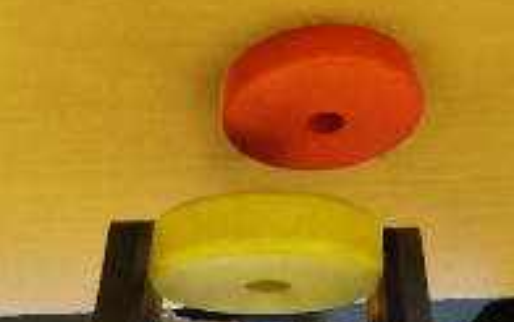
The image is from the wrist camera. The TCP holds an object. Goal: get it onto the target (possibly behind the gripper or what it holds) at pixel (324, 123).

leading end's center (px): (267, 229)
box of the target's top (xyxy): [223, 61, 424, 173]
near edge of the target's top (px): (323, 62)
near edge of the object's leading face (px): (258, 185)
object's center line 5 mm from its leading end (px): (267, 260)
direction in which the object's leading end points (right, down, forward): [-0.02, -0.82, 0.58]
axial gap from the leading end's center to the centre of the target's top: 20.9 mm
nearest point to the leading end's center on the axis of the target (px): (337, 230)
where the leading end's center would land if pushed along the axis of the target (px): (261, 121)

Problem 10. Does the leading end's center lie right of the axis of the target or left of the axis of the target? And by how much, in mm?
11.5 mm left

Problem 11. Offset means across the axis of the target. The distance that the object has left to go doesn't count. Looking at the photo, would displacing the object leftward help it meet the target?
No

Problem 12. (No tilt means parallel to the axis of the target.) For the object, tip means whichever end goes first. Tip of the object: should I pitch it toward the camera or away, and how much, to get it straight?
Away, 6.0°

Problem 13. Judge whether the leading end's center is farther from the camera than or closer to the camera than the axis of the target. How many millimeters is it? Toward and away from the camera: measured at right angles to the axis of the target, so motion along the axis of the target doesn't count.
2.9 mm closer

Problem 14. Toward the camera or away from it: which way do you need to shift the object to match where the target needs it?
Away

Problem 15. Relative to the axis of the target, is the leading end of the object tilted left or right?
right

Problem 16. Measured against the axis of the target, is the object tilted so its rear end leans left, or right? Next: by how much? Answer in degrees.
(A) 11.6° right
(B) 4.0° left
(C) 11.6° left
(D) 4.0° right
B
